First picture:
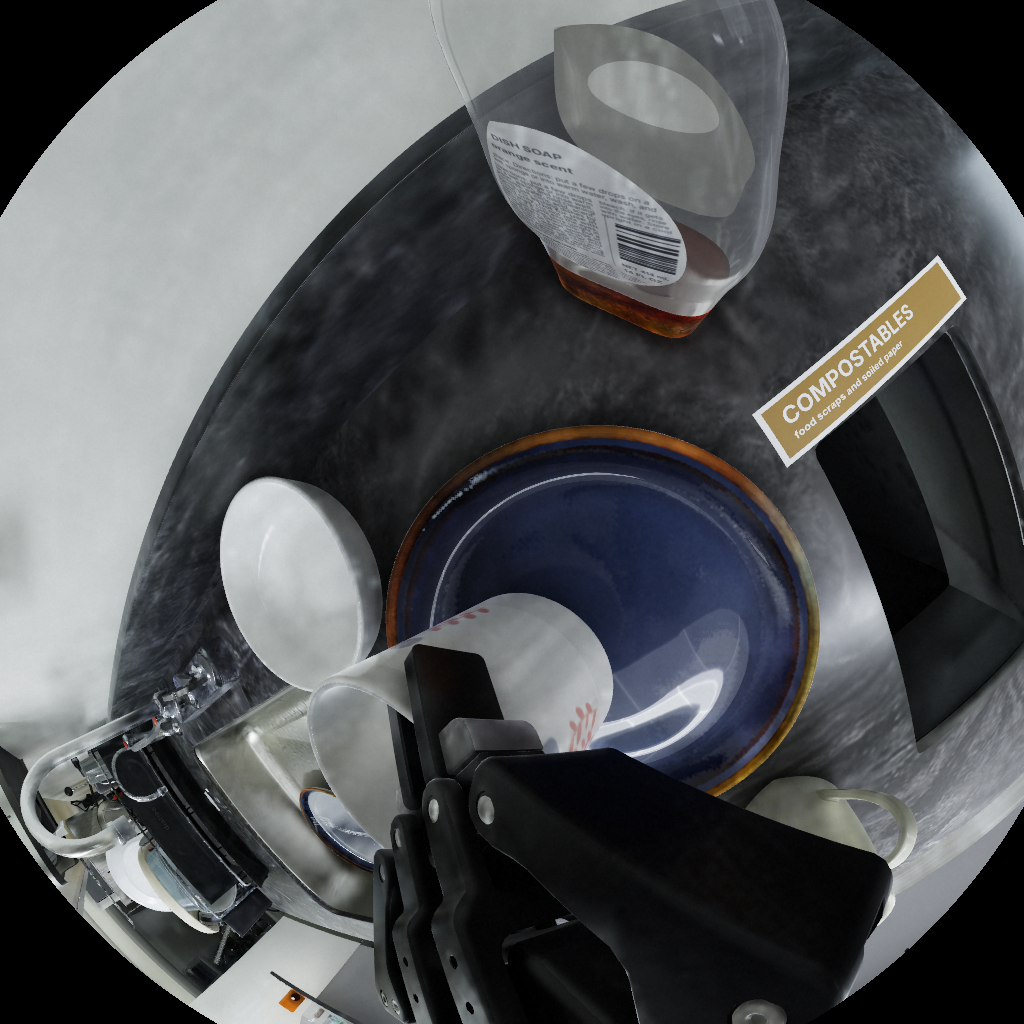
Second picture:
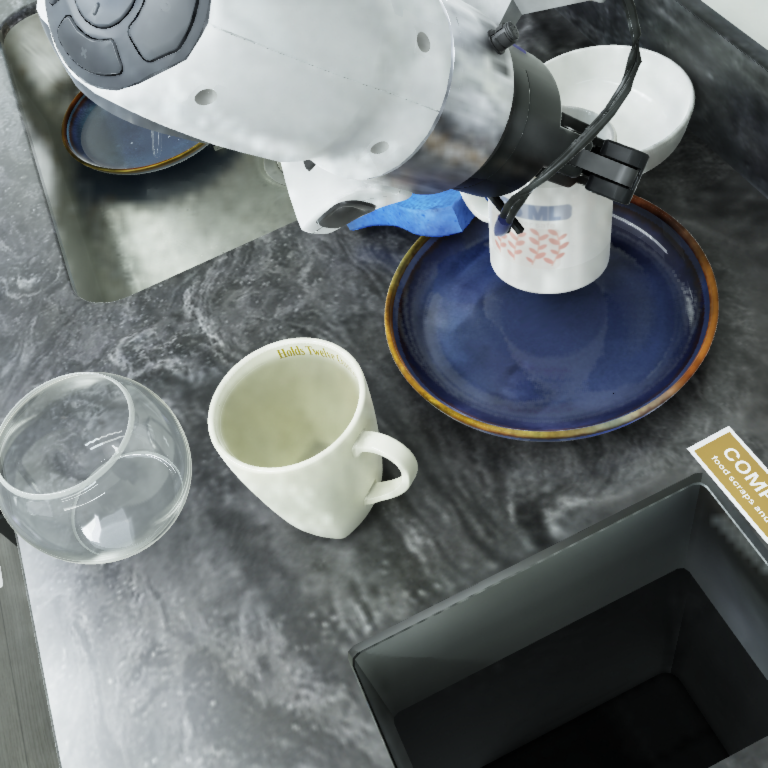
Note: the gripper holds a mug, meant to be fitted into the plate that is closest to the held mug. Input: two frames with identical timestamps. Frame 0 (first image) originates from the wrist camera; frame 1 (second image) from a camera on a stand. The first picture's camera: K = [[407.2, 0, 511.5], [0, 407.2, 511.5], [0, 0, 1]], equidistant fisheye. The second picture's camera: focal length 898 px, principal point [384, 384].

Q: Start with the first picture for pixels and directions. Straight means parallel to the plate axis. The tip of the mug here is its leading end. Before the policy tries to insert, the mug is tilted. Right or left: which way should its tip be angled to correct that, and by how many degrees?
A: Left, 10.4 degrees
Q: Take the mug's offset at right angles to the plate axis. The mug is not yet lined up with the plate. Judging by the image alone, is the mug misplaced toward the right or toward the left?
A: Toward the left
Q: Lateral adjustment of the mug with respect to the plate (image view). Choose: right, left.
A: Right
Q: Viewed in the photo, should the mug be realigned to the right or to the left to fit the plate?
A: Right
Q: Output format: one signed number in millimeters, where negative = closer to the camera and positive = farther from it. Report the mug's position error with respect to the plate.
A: 8.2
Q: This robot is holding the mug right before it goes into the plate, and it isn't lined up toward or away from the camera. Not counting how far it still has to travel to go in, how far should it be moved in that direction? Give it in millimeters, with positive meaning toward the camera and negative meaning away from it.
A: +8.2 mm
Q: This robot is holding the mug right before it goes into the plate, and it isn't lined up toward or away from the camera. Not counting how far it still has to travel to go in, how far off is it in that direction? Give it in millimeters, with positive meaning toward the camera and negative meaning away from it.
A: -8.2 mm
